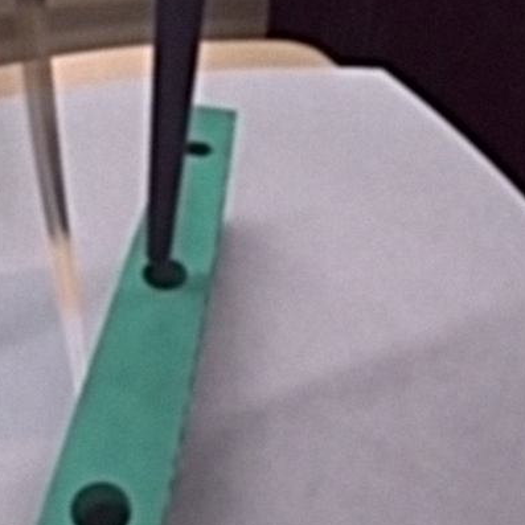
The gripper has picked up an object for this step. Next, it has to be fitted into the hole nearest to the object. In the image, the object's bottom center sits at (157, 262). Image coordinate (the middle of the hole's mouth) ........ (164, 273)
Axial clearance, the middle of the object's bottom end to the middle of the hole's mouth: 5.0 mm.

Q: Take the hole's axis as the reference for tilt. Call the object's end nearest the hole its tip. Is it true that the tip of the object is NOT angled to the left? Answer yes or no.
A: no

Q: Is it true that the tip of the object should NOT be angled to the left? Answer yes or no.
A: yes

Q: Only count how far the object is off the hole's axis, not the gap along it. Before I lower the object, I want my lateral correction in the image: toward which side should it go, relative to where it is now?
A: The right.

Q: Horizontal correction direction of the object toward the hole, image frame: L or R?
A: R

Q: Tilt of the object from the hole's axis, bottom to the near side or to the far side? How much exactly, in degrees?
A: Near side, 5.8 degrees

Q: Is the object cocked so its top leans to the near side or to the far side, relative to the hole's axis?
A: Far side

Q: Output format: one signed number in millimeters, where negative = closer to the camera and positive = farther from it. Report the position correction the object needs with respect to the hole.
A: 2

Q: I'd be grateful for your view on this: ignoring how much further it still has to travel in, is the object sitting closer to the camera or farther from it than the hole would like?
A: closer
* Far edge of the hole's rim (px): (165, 257)
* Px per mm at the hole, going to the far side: 4.2
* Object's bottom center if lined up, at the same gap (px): (165, 253)
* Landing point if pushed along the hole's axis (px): (156, 282)
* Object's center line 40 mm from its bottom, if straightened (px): (162, 16)
